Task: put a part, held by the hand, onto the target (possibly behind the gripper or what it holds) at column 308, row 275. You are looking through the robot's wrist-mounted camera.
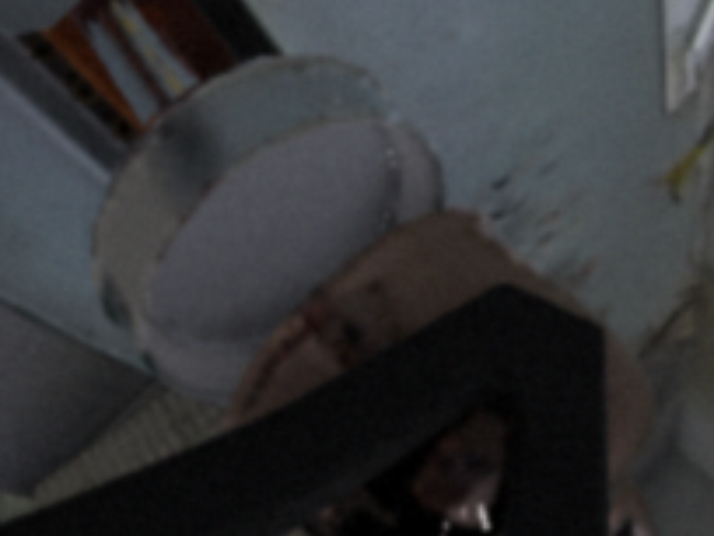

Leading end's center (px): [368, 348]
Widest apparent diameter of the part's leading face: 352 px
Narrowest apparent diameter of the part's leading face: 133 px
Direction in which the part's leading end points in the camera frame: [-0.72, -0.58, 0.39]
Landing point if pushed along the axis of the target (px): [348, 324]
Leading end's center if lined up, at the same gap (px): [330, 301]
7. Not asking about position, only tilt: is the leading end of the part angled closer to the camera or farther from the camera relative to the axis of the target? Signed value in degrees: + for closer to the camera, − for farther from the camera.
+7
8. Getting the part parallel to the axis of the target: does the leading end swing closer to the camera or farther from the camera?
Farther
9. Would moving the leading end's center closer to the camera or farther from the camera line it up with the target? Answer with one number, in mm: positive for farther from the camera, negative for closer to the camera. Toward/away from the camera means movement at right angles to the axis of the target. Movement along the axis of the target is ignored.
-18
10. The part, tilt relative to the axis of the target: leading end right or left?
Left
